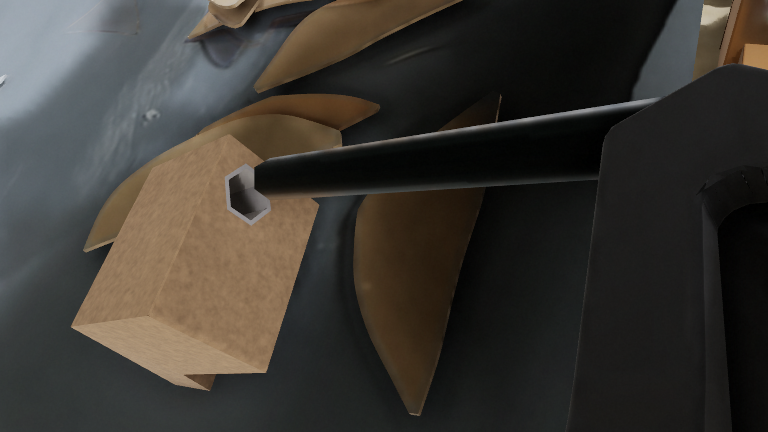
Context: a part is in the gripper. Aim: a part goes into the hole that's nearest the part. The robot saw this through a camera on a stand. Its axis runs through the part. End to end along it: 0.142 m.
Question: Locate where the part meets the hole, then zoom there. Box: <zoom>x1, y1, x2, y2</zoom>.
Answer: <zoom>140, 90, 380, 330</zoom>
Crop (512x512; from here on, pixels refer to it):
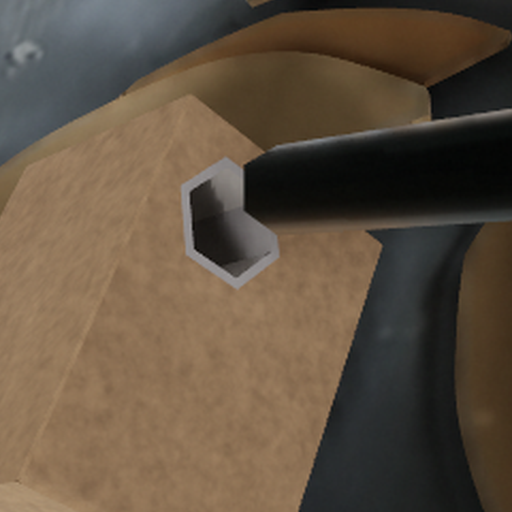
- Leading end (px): (273, 190)
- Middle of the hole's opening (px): (231, 222)
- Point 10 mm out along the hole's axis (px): (291, 203)
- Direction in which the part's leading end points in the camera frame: [-0.71, 0.02, 0.71]
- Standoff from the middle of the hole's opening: 0.013 m
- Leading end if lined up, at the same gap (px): (310, 196)
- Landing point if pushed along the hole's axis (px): (194, 217)
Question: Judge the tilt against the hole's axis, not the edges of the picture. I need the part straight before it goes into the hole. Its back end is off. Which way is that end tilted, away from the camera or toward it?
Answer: Toward the camera.
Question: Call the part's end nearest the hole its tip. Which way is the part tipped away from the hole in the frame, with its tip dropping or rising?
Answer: rising
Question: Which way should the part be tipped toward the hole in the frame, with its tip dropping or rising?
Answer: dropping
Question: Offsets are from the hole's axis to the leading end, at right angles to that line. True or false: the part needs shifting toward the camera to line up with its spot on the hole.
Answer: False
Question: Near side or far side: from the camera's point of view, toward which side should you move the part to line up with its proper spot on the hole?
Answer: Far side
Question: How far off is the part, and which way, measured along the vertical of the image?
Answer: 2 mm toward the top
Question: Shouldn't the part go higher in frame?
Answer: No
